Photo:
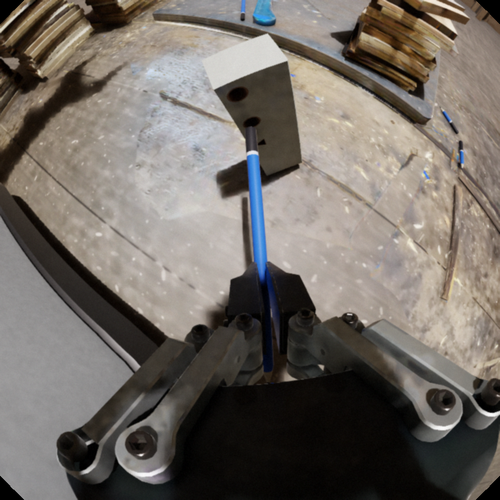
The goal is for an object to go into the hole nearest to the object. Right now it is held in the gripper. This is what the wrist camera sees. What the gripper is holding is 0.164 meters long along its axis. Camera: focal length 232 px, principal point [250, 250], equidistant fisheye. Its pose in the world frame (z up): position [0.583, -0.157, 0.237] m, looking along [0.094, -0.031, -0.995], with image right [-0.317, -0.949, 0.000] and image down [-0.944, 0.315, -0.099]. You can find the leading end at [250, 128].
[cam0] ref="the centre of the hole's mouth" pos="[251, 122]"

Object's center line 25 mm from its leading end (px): [252, 160]
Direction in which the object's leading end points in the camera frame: [-0.07, -0.99, 0.09]
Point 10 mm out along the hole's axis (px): [256, 133]
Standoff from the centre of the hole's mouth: 5.6 mm
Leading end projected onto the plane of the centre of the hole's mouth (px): [247, 121]
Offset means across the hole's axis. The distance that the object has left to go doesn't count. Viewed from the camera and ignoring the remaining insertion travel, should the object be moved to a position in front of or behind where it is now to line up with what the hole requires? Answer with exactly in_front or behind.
behind
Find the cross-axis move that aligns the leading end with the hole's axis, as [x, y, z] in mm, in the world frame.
[0.0, -3.1, -2.0]
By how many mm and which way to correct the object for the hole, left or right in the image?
2.5 mm right
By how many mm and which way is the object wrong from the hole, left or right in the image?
2.5 mm left
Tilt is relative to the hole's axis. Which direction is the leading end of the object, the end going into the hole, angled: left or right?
right
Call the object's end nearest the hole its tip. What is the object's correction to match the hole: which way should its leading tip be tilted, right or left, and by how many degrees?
Left, 14 degrees
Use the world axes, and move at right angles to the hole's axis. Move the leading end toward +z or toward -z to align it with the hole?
-z
